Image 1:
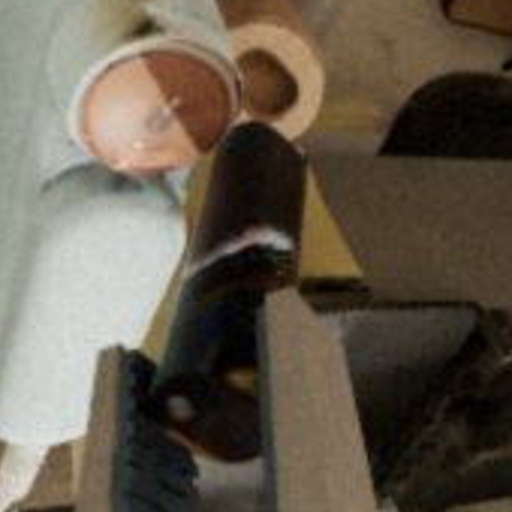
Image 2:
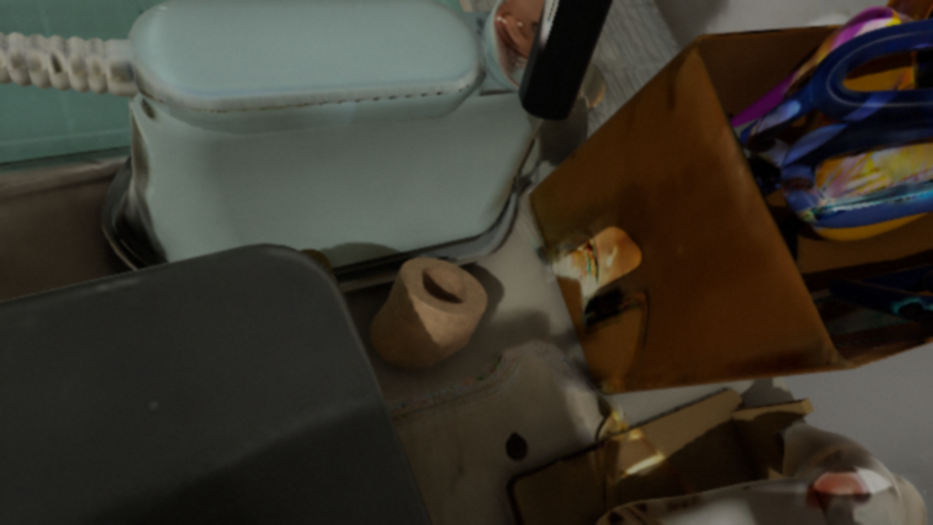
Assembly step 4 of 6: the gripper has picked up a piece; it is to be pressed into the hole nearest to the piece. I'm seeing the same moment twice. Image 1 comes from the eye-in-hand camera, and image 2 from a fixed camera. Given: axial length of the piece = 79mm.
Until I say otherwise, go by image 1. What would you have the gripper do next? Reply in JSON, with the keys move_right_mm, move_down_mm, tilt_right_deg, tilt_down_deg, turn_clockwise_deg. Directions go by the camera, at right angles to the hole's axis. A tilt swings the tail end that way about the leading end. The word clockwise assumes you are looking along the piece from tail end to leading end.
{"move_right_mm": -6.7, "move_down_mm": -1.6, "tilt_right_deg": 1, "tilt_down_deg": -15, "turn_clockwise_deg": 0}
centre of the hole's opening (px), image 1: (261, 86)
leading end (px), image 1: (262, 159)
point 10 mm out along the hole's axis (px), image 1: (259, 92)
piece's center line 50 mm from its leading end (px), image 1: (236, 304)
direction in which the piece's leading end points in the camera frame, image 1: [0.10, -0.64, 0.76]
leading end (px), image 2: (543, 105)
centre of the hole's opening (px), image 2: (444, 284)
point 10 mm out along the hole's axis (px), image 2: (453, 264)
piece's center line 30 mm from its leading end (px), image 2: (573, 12)
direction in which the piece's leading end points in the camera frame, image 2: [-0.20, 0.72, 0.66]
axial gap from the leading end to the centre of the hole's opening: 80.2 mm
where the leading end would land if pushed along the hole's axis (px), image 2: (454, 295)
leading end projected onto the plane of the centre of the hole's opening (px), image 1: (283, 91)

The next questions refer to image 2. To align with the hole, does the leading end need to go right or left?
left

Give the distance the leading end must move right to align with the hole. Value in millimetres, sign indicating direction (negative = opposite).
-5.4
